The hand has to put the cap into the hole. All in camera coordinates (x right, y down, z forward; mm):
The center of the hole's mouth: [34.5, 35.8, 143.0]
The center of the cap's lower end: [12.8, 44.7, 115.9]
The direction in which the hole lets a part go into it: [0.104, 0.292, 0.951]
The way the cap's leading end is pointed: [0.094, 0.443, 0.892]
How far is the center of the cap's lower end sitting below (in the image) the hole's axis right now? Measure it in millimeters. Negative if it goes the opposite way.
16.5
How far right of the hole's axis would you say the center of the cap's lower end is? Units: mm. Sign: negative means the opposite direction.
-19.2
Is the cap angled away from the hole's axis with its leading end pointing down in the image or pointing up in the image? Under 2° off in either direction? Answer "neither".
Down
